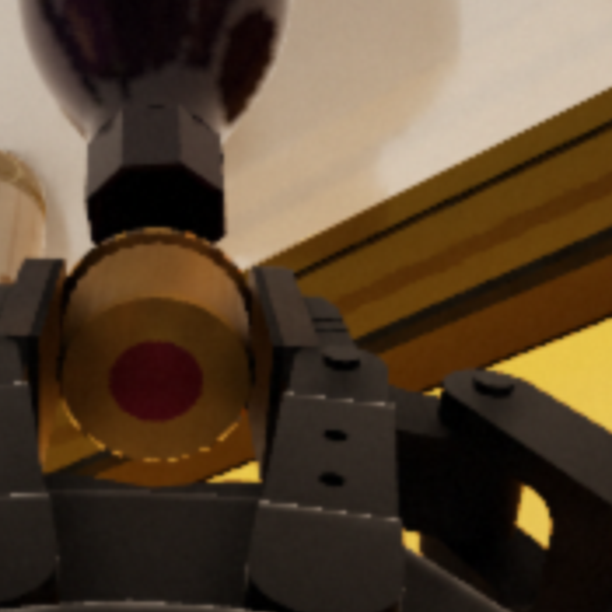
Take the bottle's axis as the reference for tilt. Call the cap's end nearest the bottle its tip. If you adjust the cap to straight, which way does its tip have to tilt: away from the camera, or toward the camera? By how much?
Toward the camera, 20 degrees

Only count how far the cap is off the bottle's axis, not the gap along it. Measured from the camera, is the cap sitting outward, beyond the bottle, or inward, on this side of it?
Outward

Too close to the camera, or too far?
Too far.

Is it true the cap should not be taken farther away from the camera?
Yes
